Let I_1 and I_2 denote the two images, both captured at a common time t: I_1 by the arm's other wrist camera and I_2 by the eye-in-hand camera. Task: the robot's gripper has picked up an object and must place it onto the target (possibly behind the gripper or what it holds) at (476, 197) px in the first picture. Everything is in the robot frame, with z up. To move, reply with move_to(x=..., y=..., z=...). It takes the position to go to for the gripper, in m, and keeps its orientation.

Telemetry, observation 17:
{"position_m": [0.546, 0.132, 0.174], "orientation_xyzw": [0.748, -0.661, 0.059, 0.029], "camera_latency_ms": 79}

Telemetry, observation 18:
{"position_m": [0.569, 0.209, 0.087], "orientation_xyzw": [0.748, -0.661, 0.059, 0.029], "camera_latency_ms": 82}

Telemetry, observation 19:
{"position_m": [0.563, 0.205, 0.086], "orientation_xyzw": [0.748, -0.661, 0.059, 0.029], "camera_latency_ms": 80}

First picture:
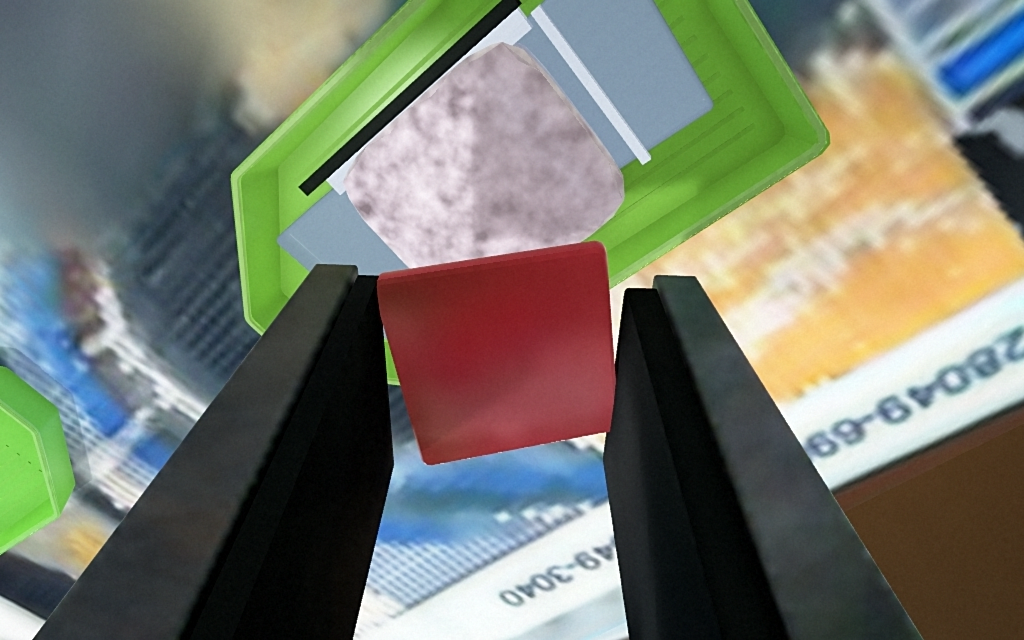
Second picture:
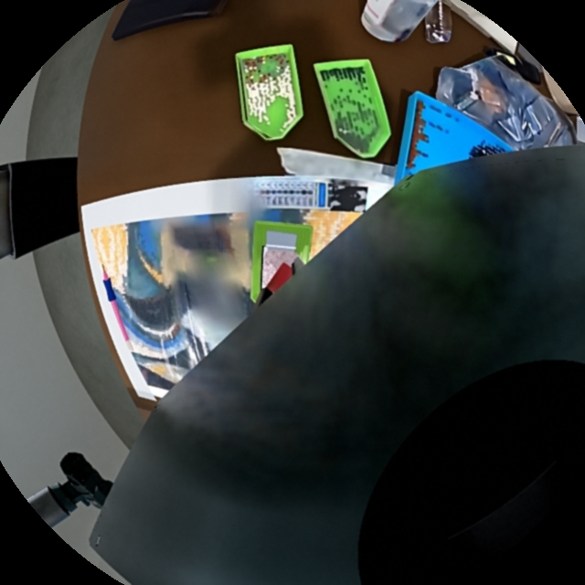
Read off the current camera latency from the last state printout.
80 ms
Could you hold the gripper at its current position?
move_to(x=0.563, y=0.205, z=0.086)
